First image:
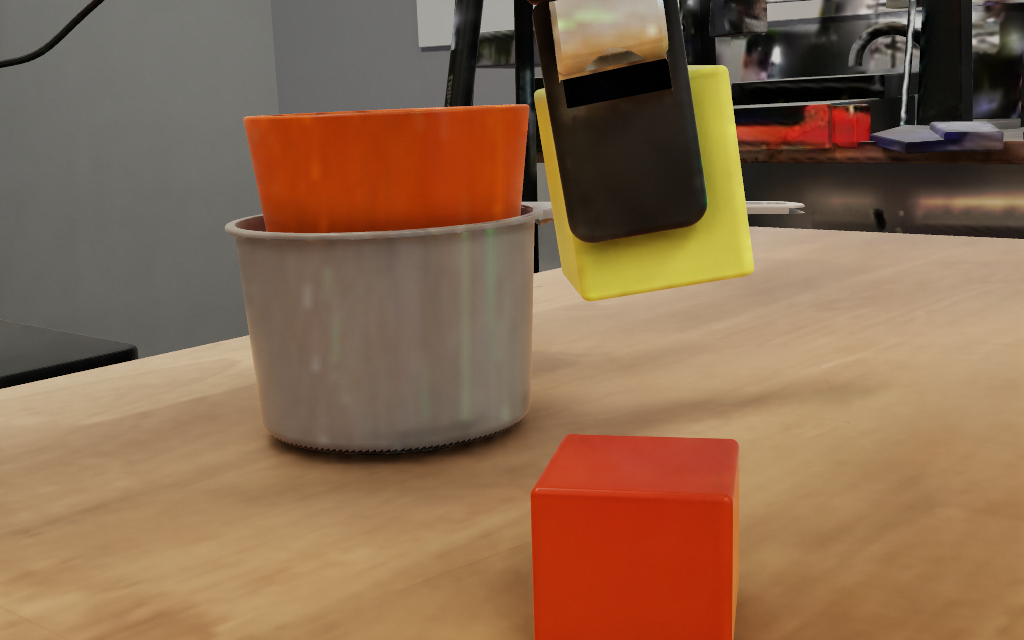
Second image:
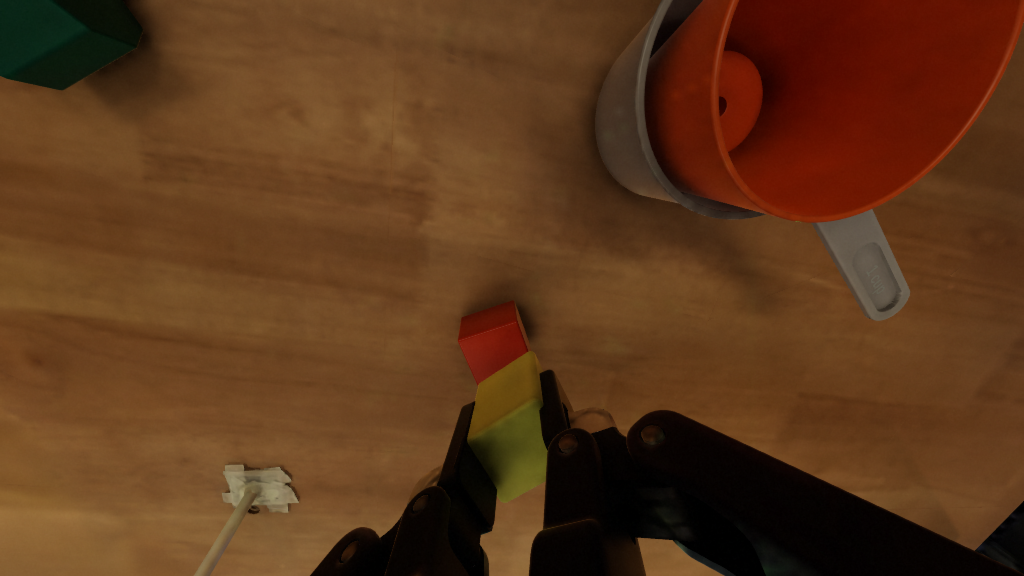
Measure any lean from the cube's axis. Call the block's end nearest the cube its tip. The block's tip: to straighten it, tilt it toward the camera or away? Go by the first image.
Toward, by 2.7°.
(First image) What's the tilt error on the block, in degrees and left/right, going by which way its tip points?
6.9° right
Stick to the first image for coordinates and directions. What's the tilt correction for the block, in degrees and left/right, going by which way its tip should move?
6.9° left
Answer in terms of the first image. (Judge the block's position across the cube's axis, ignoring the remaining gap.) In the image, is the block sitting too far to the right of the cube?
Yes
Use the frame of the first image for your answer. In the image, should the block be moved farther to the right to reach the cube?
No
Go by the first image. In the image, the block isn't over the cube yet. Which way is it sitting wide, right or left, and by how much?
Right, 2.9 mm
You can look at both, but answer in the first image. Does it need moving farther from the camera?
No.
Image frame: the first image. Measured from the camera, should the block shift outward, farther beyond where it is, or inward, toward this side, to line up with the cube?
Inward
